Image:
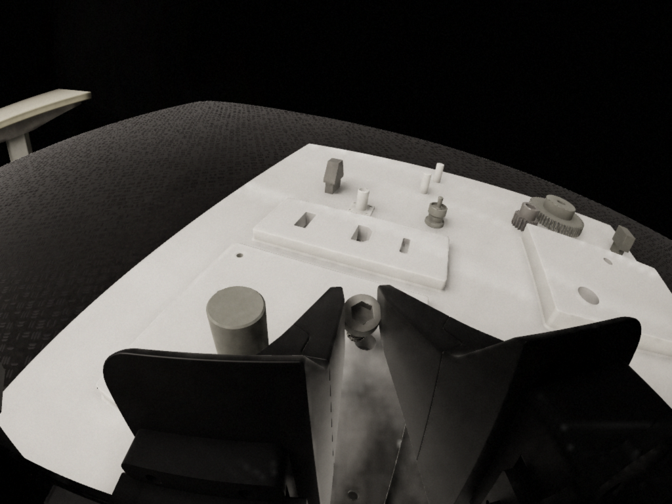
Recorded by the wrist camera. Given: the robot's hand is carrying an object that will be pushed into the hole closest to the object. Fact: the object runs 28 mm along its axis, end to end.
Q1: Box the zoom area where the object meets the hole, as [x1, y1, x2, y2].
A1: [280, 230, 410, 360]
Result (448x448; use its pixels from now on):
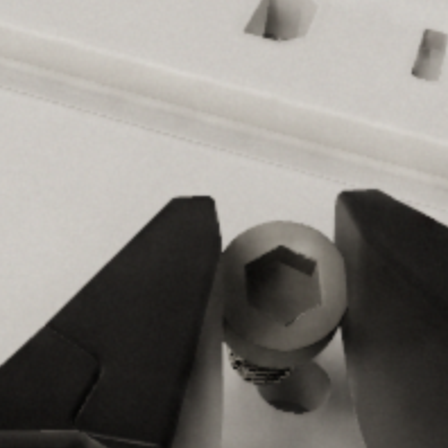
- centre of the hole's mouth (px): (293, 382)
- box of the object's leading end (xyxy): [226, 317, 297, 385]
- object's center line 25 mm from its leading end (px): (280, 293)
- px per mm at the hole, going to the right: 8.4
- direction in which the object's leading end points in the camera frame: [-0.01, 0.45, 0.89]
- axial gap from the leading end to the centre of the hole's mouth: 4.9 mm
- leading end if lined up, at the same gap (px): (300, 356)
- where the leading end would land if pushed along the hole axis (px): (256, 377)
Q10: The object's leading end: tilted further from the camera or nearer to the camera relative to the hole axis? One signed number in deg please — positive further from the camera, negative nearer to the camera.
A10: 28
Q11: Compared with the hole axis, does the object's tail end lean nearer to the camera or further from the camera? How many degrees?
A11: nearer, 28 degrees
